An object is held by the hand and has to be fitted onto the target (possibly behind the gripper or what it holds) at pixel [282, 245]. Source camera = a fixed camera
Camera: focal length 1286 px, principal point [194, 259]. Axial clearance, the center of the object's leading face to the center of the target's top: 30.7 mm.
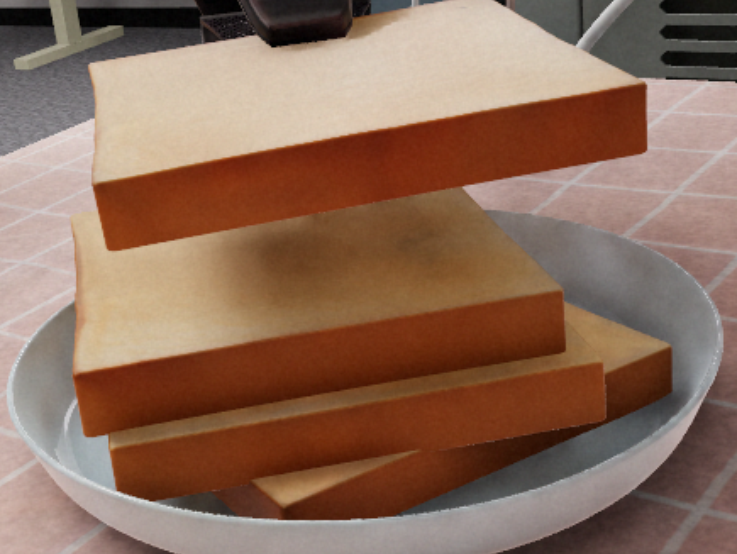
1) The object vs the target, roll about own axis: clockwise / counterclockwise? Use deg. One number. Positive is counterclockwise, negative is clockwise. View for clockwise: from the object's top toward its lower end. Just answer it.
-1
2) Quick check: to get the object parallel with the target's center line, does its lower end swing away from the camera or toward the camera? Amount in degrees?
0 degrees
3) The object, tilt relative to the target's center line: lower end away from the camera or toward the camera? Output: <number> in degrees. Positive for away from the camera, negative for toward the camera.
0
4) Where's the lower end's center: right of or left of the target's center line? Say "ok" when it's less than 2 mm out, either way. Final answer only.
Right
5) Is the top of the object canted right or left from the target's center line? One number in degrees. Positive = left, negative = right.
+1
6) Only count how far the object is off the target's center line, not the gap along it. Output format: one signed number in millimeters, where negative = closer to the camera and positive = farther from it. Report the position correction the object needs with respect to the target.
8.4
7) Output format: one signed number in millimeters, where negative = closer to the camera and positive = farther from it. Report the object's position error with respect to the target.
-8.4
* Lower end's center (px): [330, 132]
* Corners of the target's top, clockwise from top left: [69, 212], [432, 151], [572, 289], [72, 376]
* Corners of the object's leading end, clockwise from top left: [98, 115], [488, 45], [652, 155], [106, 254]
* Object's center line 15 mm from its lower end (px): [323, 72]
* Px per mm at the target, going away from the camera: 1.4
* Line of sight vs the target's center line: 69 degrees
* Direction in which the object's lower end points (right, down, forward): [0.16, 0.92, 0.36]
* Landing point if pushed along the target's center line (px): [343, 249]
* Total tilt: 1 degree
